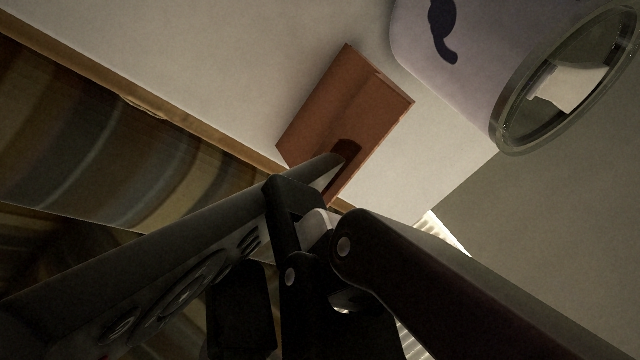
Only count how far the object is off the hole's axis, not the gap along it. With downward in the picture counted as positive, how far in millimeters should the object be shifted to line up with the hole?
-4.7 mm
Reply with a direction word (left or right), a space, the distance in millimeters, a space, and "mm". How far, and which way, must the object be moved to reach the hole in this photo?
right 4.0 mm
